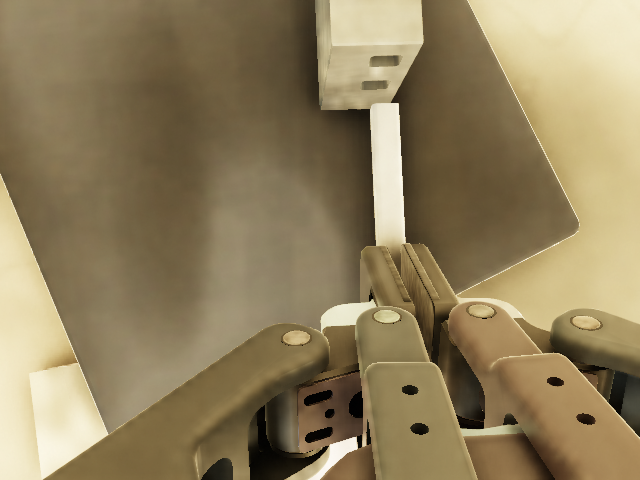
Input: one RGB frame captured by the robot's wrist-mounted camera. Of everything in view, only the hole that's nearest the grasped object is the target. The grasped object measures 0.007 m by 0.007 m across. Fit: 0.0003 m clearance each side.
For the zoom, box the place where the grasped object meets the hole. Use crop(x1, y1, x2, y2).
crop(300, 10, 480, 190)
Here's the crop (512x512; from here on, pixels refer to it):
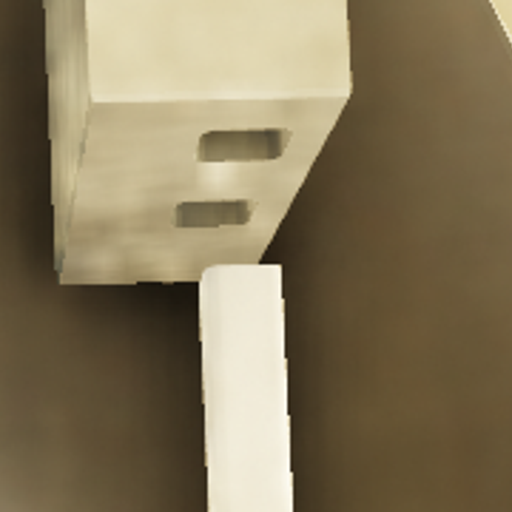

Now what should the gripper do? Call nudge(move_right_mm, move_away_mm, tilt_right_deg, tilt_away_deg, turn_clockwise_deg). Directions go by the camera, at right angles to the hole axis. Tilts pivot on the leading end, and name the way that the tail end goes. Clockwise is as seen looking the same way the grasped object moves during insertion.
nudge(-2.1, -0.1, 0, 0, 0)

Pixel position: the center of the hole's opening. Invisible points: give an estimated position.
(212, 213)

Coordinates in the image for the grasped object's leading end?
(239, 276)

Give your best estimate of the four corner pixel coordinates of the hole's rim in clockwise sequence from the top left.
(177, 201), (260, 199), (247, 225), (167, 227)

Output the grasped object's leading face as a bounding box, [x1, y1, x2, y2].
[197, 264, 282, 287]

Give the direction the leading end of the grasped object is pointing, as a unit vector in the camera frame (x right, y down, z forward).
[-0.04, -1.00, 0.09]

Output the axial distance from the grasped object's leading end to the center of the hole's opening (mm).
6 mm

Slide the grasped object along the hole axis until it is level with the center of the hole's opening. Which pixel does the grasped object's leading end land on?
(235, 212)

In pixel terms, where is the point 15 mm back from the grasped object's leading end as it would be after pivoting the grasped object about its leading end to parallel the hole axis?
(247, 433)
